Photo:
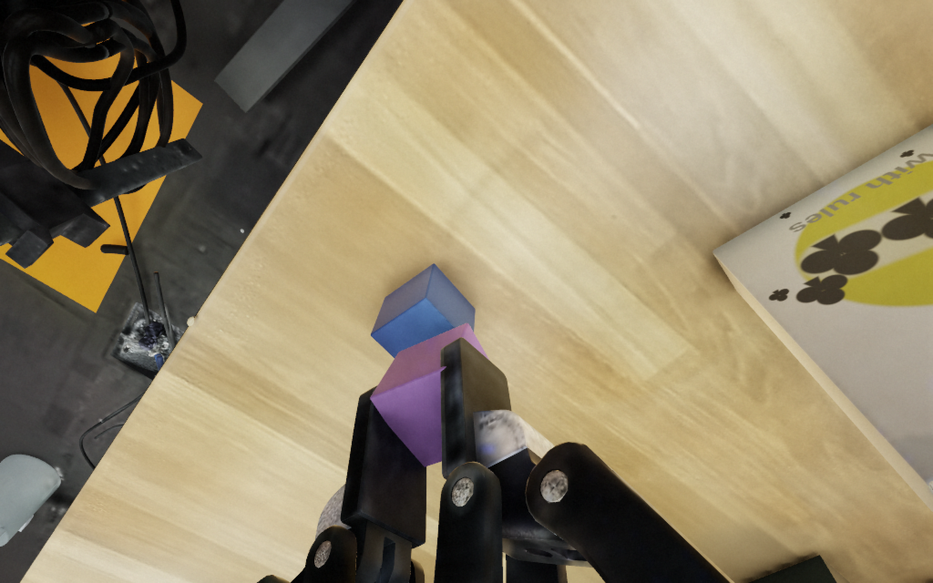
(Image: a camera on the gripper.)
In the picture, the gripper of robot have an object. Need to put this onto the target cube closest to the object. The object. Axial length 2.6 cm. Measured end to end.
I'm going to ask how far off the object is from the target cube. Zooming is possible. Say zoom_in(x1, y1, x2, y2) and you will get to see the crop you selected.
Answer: zoom_in(320, 220, 640, 540)
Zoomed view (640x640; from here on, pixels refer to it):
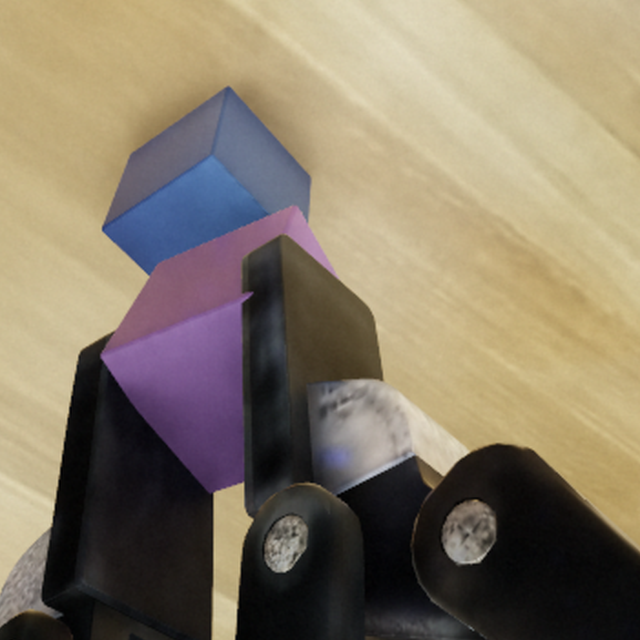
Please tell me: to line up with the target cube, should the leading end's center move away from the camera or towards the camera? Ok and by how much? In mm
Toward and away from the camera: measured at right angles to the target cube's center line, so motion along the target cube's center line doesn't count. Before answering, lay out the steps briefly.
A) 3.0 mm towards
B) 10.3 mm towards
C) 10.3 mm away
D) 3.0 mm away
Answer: Leading end at (265, 300), target cube at (203, 244)
Gap along the axis ≈ 15.6 mm
Pushed straight on, it lands at (272, 240)
Its miss has a component of 14.0 px towards the camera
Scale that way ≈ 4.71 px/mm
Offset = 14.0 / 4.71 = 3.0 mm
=> D
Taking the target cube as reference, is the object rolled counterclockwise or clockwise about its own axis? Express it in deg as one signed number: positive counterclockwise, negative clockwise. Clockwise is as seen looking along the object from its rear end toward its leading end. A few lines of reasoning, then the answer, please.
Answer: Across its leading end, its midline runs from (224, 233) to (303, 364)
Matched to the target cube, that would run from (215, 238) to (313, 360)
So it's rolled about 8° clockwise
=> -8
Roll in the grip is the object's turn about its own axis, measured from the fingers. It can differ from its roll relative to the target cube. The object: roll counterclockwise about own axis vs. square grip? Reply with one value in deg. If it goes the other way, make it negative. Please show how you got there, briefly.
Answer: Across its leading end, its midline runs from (224, 233) to (303, 364)
Square in the fingers, that would run from (215, 237) to (312, 360)
So it's rolled about 8° clockwise
=> -8
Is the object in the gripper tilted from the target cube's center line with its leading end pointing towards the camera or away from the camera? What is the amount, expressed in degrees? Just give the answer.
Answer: Away, 7°
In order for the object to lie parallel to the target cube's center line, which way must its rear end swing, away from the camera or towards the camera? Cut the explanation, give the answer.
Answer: Away
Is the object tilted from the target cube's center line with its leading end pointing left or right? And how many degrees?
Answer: Right, 8°
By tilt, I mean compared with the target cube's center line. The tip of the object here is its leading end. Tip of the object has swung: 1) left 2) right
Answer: 2
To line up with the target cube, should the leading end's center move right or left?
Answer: Left
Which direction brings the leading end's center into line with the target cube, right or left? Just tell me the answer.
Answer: Left
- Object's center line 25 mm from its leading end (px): (226, 399)
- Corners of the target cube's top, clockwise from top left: (97, 230), (212, 153), (309, 257), (196, 324)
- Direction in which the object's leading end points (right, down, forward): [0.17, -0.37, 0.91]
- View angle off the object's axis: 33°
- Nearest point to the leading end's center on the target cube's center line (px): (190, 303)
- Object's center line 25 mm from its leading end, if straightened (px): (251, 422)
